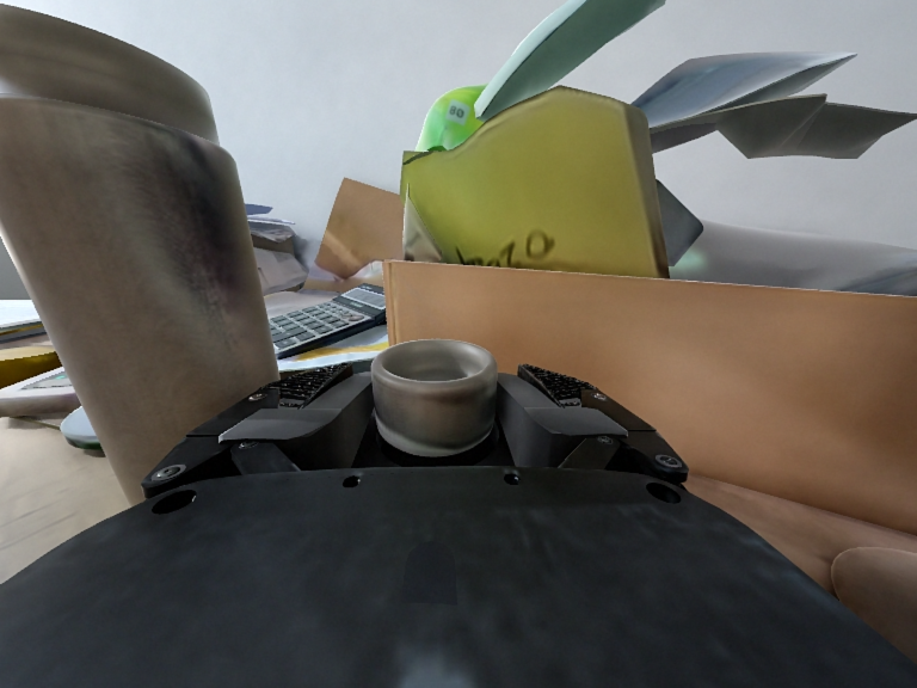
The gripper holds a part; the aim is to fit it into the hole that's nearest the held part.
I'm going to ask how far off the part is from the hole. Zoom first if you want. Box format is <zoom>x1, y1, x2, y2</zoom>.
<zoom>320, 340, 530, 550</zoom>
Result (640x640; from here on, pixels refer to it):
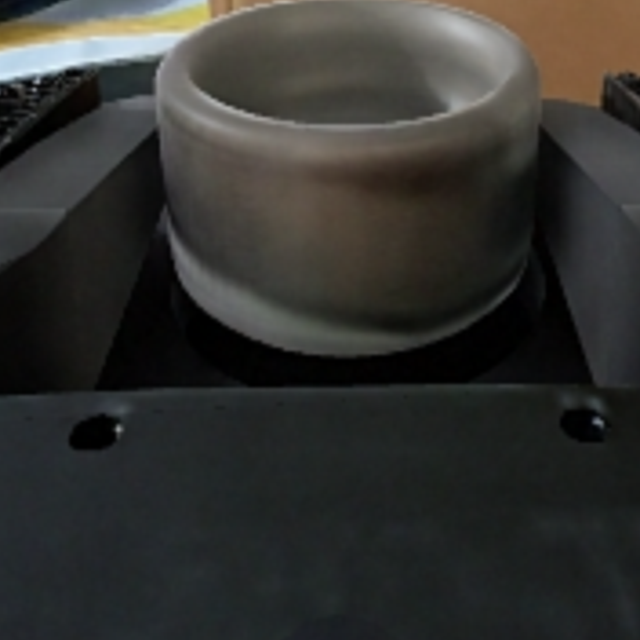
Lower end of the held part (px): (354, 242)
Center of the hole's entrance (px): (360, 266)
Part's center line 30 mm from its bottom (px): (353, 86)
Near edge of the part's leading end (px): (354, 364)
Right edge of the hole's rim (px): (541, 260)
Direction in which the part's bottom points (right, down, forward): [-0.02, 0.94, 0.33]
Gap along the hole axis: 2 mm
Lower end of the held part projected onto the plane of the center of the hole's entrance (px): (354, 249)
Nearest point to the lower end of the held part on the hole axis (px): (360, 258)
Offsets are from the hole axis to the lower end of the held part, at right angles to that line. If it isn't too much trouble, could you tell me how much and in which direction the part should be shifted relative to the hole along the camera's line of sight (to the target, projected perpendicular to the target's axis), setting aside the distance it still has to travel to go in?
5 mm toward the camera
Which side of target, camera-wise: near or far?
Far.
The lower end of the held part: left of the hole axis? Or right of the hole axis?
Left
